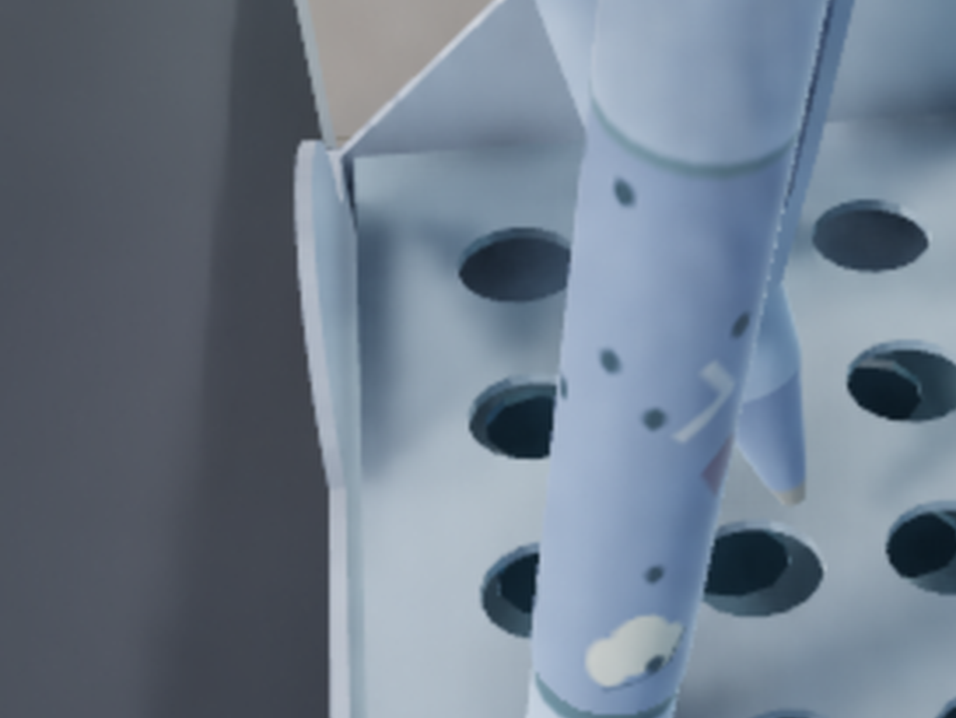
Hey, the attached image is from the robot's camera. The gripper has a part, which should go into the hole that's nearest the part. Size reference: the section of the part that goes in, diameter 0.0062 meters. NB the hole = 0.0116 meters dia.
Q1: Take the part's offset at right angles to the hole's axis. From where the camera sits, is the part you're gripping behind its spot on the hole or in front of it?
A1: Behind
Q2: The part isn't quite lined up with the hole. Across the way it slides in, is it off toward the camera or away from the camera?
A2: away
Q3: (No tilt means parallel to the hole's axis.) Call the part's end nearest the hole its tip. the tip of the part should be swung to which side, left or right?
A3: left
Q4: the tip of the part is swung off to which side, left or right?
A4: right
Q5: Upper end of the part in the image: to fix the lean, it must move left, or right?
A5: right
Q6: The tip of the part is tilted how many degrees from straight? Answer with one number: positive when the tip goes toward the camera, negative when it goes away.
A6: +5°
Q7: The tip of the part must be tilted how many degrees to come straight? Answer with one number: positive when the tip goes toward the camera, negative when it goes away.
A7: -5°
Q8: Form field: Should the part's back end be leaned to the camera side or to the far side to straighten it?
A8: The back end should be leaned 5° to the camera side.
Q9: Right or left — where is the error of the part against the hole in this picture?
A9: Right
